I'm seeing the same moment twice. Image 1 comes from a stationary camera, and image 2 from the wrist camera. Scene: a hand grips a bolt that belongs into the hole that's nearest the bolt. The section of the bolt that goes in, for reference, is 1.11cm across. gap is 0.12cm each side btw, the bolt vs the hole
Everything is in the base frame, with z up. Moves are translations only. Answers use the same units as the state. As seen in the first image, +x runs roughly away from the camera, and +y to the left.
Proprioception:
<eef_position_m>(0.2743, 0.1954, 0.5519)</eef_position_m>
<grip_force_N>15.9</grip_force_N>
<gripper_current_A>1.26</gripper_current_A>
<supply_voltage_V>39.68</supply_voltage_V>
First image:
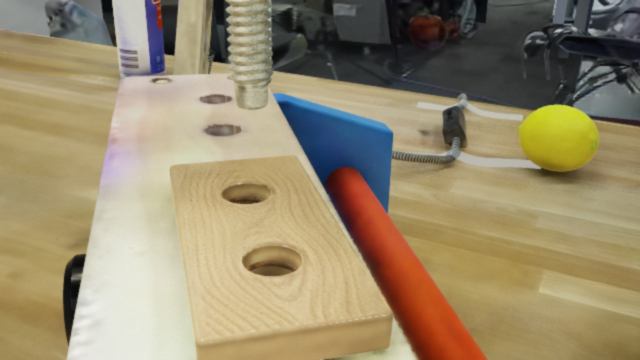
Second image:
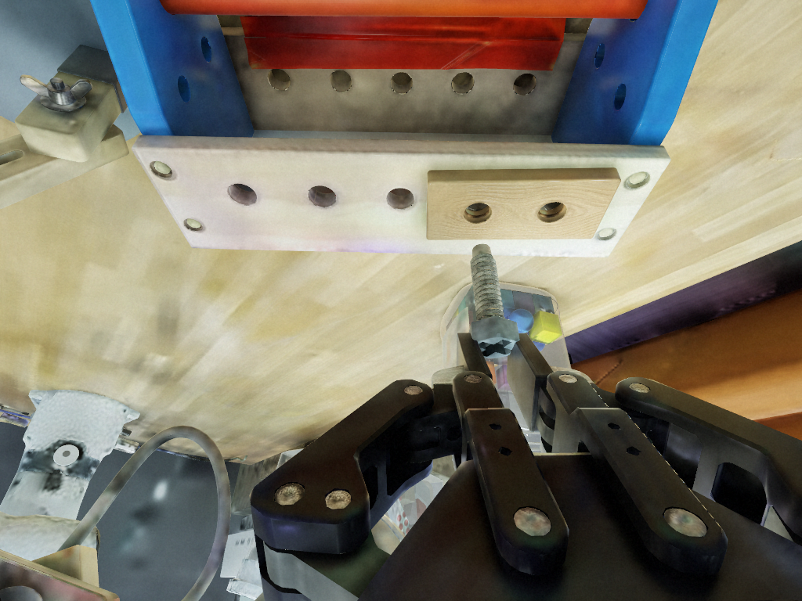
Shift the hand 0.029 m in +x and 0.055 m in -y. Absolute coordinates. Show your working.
Now at (0.2743, 0.1954, 0.5519)
Move by (0.0290, -0.0550, 0.0000)
x: 0.2743 + 0.0290 = 0.3033
y: 0.1954 - 0.0550 = 0.1404
z: 0.5519 + 0.0000 = 0.5519
Answer: (0.3033, 0.1404, 0.5519)
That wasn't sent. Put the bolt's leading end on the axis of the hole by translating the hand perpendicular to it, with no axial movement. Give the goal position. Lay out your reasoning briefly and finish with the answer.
Now at (0.2743, 0.1954, 0.5519)
Move by (-0.0009, 0.0021, 0.0000)
x: 0.2743 - 0.0009 = 0.2734
y: 0.1954 + 0.0021 = 0.1975
z: 0.5519 + 0.0000 = 0.5519
Answer: (0.2734, 0.1975, 0.5519)
